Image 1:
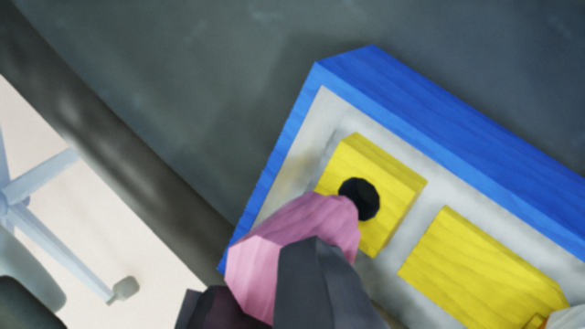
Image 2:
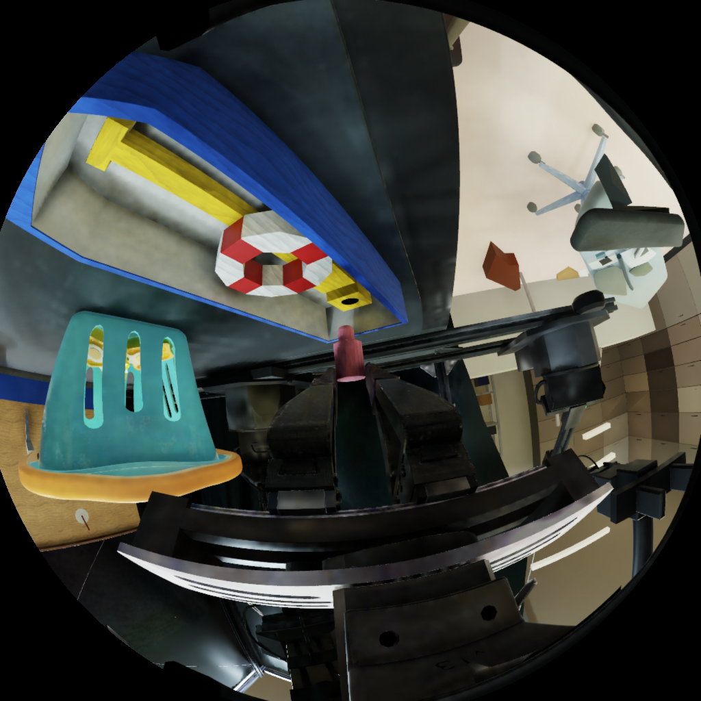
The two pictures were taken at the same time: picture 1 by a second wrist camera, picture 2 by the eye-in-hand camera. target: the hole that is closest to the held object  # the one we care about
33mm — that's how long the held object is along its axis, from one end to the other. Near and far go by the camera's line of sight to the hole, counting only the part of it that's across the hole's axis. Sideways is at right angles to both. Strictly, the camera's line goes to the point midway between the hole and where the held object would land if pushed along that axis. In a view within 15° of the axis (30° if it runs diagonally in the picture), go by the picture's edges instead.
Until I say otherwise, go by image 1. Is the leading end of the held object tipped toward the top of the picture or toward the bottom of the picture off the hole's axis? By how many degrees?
Up, 3°
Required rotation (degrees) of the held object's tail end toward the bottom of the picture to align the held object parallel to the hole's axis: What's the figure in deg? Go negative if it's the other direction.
-3
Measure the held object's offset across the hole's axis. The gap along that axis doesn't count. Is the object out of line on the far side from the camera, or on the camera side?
On the camera side, 5.3 mm.
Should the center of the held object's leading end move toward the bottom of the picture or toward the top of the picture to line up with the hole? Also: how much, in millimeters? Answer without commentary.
Down, 0.1 mm
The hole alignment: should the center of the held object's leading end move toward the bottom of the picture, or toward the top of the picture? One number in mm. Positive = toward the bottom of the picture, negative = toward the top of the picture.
+0.1
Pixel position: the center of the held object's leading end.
[341, 211]
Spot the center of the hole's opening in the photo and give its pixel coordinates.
[356, 200]
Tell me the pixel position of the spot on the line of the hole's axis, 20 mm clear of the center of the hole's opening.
[318, 230]
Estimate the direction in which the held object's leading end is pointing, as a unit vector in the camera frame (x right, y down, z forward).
[0.47, -0.32, 0.82]
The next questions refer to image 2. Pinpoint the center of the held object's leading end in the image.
[345, 327]
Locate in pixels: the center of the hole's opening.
[350, 302]
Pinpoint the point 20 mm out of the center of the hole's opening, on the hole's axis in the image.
[354, 331]
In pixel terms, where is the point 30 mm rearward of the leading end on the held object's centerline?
[350, 374]
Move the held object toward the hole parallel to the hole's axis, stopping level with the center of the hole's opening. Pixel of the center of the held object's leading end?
[342, 304]
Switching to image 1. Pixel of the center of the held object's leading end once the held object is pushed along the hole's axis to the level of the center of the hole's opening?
[371, 188]
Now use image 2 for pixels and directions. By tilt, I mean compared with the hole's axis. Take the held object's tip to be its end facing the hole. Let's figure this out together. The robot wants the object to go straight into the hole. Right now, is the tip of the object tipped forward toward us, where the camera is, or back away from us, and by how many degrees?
Back away from us, 3 degrees.
